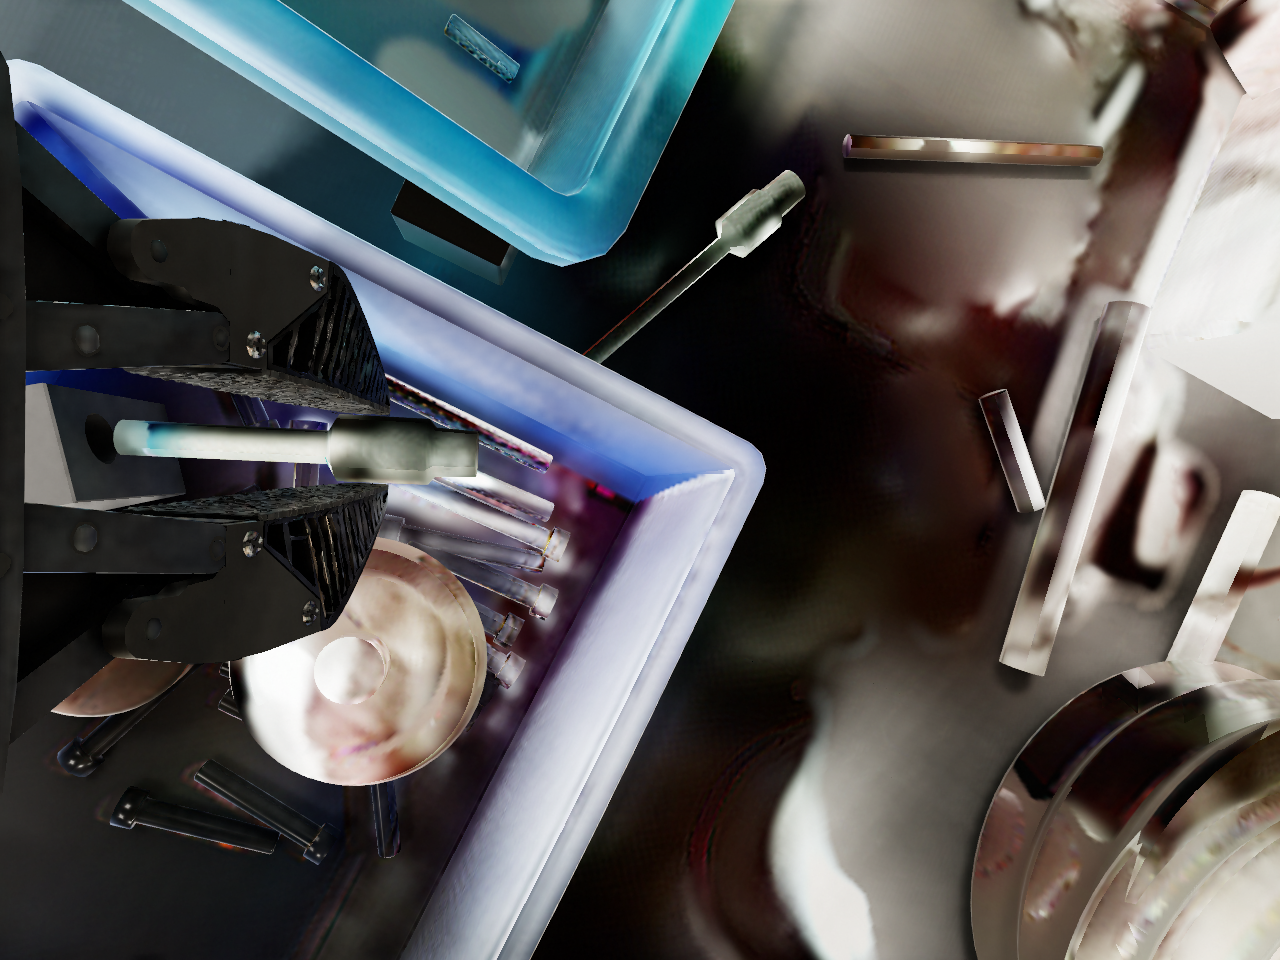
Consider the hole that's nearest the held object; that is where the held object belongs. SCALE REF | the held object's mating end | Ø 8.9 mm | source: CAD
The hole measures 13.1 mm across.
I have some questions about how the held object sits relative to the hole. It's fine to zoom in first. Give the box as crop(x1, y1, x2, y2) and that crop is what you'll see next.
crop(20, 340, 250, 570)
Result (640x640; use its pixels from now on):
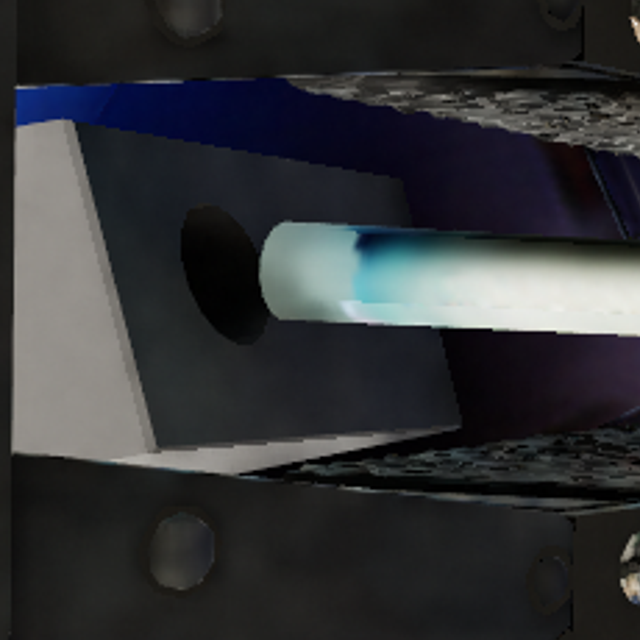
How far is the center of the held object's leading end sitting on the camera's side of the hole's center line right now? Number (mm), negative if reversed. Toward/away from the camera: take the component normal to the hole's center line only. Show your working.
Leading end at [286, 270], hole at [226, 274]
Gap along the axis ≈ 6.0 mm
Pushed straight in, it lands at [215, 284]
Its miss has a component of 13.6 px toward the camera
Scale that way ≈ 5.95 px/mm
Offset = 13.6 / 5.95 = 2.3 mm
So: 2.3
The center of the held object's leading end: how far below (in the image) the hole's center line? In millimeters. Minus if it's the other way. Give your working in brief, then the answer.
Leading end at [286, 270], hole at [226, 274]
Gap along the axis ≈ 6.0 mm
Pushed straight in, it lands at [215, 284]
Its miss has a component of 8.3 px down in the image
Scale that way ≈ 11.26 px/mm
Offset = 8.3 / 11.26 = 0.7 mm
So: 0.7
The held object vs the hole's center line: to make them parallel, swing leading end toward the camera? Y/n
Yes
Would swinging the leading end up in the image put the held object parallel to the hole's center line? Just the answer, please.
No
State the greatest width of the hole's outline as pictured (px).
147 px
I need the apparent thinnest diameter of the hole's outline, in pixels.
75 px
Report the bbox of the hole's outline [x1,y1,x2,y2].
[180, 203, 268, 343]
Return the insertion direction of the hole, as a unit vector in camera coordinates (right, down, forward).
[-0.96, 0.22, -0.15]
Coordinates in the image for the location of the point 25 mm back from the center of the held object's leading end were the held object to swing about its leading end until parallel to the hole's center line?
[575, 215]
